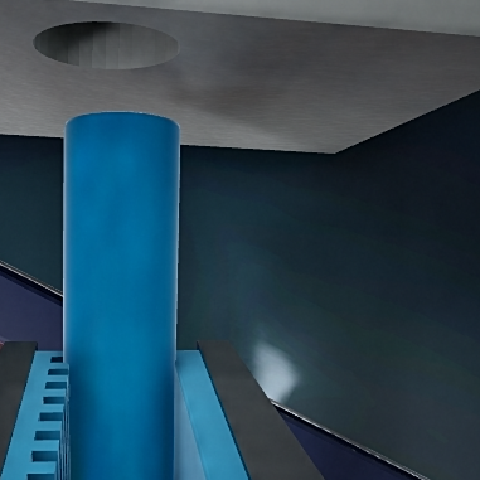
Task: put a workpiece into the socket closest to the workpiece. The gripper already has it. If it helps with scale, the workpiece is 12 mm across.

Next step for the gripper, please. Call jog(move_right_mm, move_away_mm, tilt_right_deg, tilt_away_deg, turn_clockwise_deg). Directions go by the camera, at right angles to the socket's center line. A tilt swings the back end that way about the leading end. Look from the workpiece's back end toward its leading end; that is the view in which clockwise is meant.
jog(-1.7, -3.0, -1, 0, 0)
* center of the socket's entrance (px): (107, 47)
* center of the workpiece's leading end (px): (122, 124)
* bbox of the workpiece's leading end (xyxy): [63, 110, 180, 137]
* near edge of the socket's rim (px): (106, 21)
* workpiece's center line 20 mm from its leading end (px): (120, 319)
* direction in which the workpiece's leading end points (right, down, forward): [0.02, -0.99, -0.12]
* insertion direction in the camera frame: [0.02, -0.99, -0.13]
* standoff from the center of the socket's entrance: 6.6 mm
